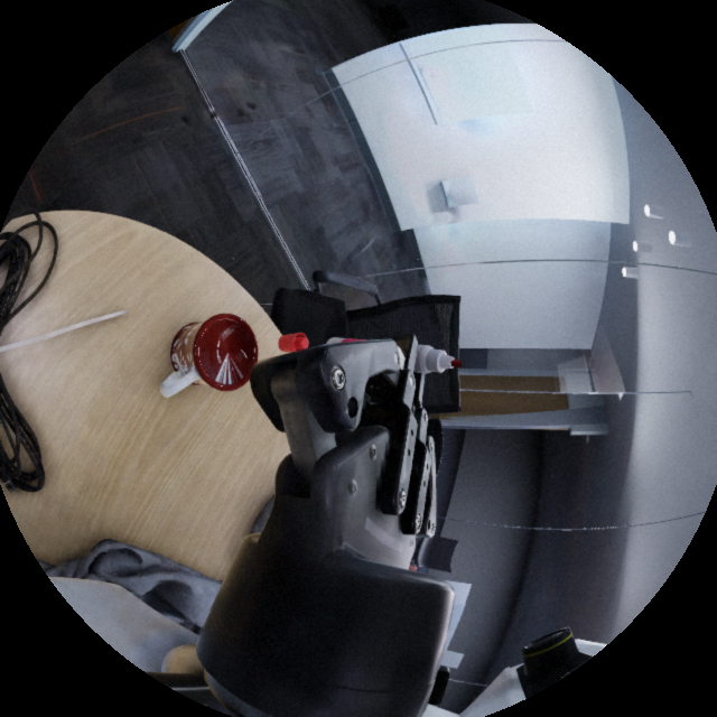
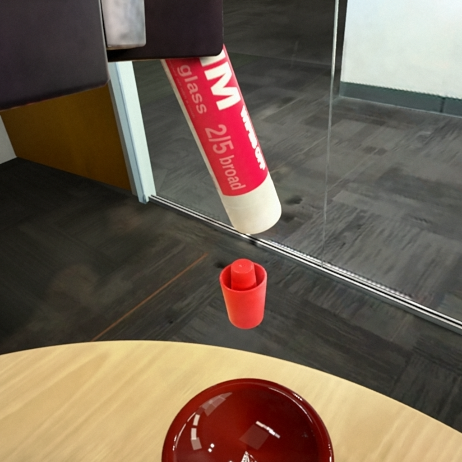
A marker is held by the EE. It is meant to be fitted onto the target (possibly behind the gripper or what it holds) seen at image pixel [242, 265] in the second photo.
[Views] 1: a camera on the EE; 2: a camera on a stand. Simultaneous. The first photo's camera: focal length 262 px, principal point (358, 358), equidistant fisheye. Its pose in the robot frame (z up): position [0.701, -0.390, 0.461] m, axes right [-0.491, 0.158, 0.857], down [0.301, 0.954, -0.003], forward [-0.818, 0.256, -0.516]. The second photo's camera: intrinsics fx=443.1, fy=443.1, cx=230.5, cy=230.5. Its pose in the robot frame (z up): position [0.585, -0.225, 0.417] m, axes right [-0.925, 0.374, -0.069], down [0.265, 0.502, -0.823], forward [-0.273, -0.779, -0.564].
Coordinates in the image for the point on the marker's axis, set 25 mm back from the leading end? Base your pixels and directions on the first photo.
(353, 350)
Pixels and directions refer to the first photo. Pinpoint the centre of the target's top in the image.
(305, 342)
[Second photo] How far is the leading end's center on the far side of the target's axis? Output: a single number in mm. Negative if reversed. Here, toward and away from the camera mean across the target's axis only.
-4.9
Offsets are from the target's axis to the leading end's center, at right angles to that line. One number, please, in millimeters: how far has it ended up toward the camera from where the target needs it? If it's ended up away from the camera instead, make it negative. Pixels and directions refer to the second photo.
+4.9 mm
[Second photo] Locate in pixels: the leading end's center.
(256, 216)
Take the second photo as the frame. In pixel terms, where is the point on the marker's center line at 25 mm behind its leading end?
(234, 159)
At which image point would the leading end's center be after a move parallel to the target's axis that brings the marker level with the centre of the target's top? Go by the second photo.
(259, 272)
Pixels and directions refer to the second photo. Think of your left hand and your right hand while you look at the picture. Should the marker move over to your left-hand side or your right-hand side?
It should move over to the left-hand side.
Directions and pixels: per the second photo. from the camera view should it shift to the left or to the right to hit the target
to the left
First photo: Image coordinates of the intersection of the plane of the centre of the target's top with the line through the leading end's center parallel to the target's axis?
(310, 349)
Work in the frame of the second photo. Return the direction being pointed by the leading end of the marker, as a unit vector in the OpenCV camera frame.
[0.32, 0.70, 0.63]
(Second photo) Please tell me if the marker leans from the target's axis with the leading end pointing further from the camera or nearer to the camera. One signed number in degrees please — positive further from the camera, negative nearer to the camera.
7
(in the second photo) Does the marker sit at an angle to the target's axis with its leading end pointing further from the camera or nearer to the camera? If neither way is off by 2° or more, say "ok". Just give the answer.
Further
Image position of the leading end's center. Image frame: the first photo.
(333, 348)
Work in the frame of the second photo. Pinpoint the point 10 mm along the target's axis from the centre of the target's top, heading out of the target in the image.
(240, 245)
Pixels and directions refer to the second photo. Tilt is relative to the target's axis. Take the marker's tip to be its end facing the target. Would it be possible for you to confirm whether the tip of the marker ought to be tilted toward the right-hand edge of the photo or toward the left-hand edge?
It ought to be tilted toward the left-hand edge.
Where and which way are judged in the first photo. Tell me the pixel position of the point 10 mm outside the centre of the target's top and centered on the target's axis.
(314, 342)
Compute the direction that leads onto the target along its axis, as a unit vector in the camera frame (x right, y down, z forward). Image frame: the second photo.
[0.07, 0.82, 0.56]
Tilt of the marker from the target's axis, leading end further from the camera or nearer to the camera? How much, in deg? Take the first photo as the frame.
Further, 16°
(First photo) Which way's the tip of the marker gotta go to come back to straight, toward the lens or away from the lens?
Toward
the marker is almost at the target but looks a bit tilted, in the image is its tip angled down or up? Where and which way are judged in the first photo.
its tip is angled up.
